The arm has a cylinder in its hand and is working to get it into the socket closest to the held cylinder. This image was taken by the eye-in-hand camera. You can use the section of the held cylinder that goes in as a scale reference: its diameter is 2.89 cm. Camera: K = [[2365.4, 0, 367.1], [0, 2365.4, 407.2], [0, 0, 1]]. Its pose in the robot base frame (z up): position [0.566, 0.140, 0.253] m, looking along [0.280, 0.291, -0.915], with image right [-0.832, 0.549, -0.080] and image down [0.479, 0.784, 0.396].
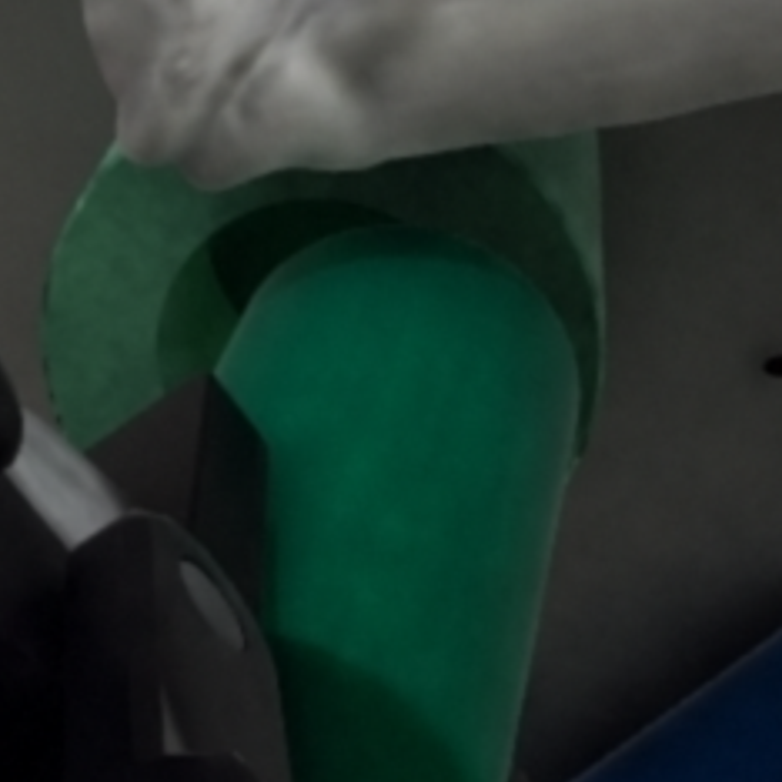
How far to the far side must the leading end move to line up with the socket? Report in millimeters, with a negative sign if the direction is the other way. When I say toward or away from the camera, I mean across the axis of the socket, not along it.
+7.1

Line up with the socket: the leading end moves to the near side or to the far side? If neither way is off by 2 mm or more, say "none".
far side

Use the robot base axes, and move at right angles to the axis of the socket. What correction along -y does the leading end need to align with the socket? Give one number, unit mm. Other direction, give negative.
+0.4

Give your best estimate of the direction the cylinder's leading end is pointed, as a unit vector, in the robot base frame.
[-0.10, -0.01, -0.99]

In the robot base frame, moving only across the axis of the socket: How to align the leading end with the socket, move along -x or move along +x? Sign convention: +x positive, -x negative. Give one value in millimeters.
+10.5

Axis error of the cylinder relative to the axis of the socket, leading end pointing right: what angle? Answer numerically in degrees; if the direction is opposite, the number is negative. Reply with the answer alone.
+4

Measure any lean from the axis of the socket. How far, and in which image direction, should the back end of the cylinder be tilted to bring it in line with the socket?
4° to the right

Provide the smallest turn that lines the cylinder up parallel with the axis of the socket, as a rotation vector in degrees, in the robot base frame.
[0, -6, 0]

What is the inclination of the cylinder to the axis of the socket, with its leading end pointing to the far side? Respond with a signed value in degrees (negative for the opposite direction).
-5

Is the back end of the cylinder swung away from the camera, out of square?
Yes

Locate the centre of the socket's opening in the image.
[319, 355]

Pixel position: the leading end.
[404, 384]

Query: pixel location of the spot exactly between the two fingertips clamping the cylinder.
[266, 673]

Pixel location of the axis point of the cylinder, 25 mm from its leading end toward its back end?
[353, 536]

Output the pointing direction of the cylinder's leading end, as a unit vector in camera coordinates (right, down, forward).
[0.16, -0.45, 0.88]

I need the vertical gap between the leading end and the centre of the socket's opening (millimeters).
19.1

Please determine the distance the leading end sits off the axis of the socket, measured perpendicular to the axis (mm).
10.5
